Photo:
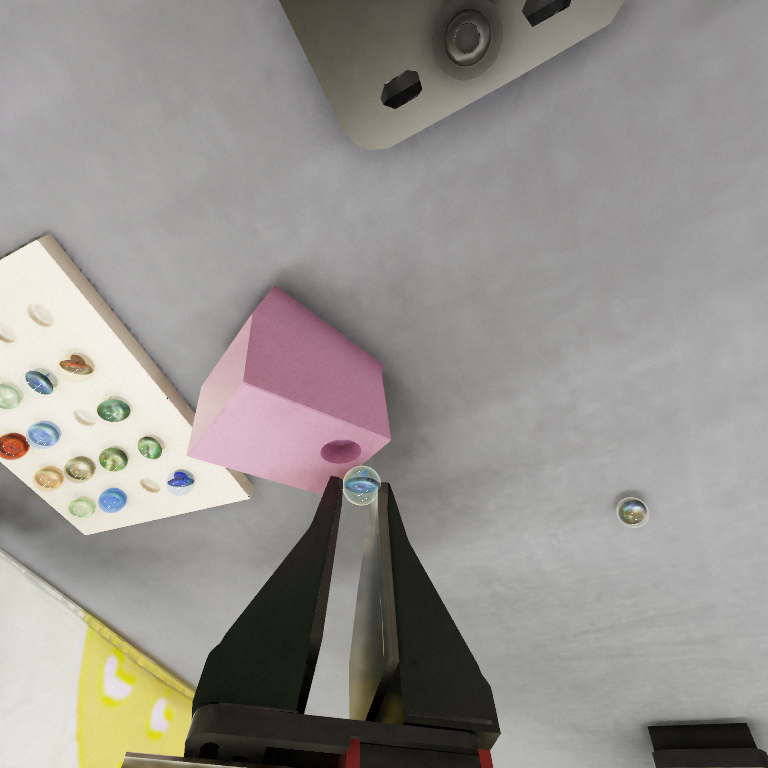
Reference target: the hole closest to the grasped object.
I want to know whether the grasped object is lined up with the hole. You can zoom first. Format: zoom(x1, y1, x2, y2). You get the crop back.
zoom(290, 400, 420, 530)
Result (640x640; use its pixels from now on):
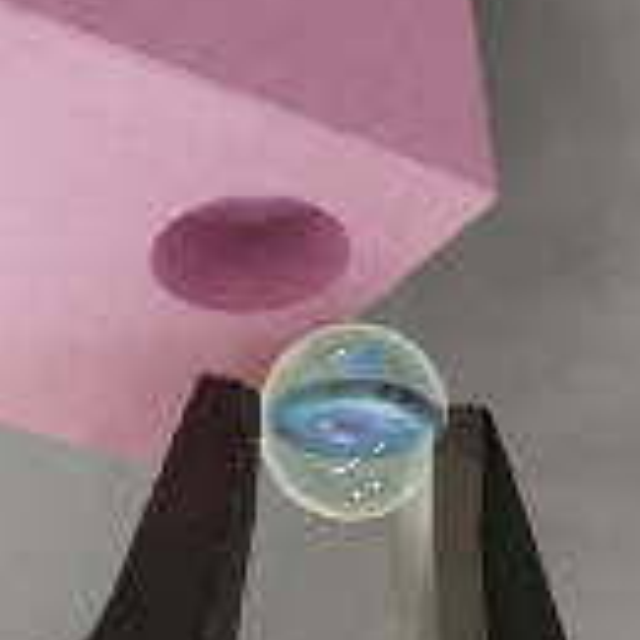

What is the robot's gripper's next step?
Tilt the grasped object's tail end 6 degrees to the right and 4 degrees nearer to the camera, pivoting on its leading end. Move the grasped object 7.2 mm to the left and 9.1 mm nearer to the camera. Then guide it straight in.
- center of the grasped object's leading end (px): [355, 335]
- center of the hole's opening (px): [251, 256]
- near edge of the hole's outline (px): [245, 195]
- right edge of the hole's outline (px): [352, 248]
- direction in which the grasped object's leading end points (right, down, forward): [-0.01, -0.77, 0.63]
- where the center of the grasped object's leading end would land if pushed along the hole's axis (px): [354, 318]
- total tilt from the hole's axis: 7 degrees
